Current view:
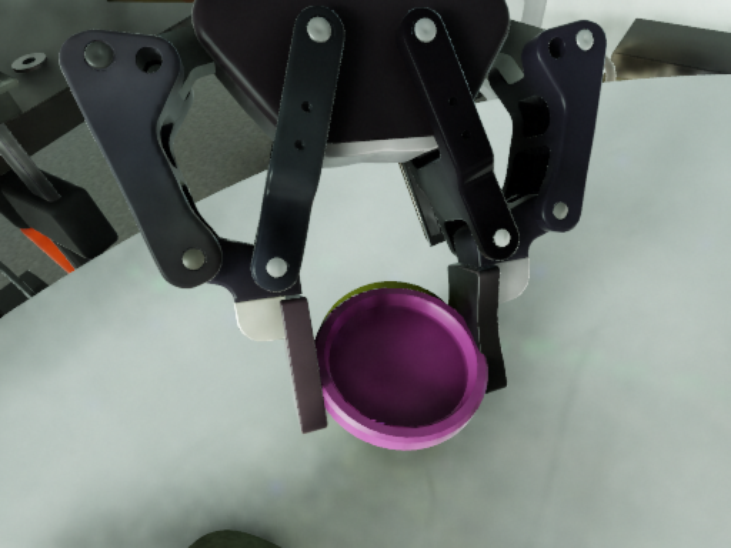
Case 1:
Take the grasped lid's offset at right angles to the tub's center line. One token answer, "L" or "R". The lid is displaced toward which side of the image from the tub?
R
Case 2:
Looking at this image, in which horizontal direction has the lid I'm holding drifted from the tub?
To the right.
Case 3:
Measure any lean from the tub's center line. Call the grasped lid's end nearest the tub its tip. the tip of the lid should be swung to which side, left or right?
right
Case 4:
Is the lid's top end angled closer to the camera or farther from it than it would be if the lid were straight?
It's angled farther from the camera.
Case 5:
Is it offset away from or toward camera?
Toward
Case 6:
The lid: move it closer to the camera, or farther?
Farther
